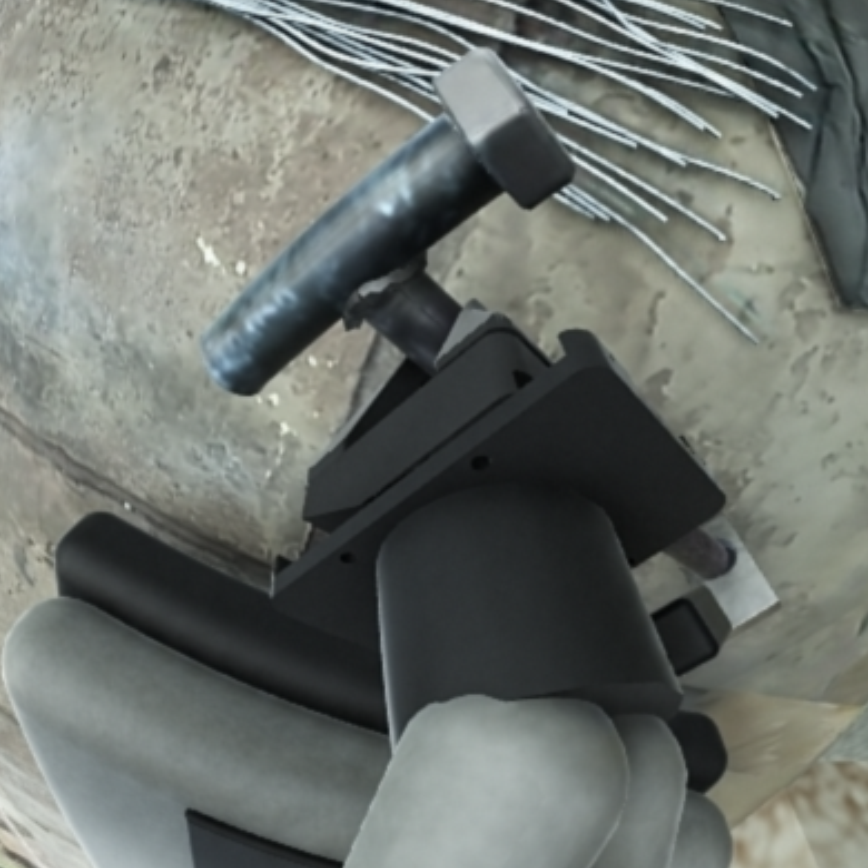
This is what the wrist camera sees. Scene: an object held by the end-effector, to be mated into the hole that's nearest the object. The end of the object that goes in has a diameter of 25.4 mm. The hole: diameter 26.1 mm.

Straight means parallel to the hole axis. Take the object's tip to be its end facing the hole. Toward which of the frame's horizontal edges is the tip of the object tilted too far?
Toward the bottom edge
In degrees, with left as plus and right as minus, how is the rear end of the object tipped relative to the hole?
+9°
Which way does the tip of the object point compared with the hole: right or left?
Right
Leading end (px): (710, 561)
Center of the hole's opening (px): (716, 557)
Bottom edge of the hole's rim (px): (718, 576)
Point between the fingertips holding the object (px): (453, 335)
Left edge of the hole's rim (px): (696, 560)
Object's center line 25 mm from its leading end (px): (695, 549)
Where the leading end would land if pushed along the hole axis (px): (711, 562)
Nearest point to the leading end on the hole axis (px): (715, 556)
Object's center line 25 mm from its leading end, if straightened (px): (702, 549)
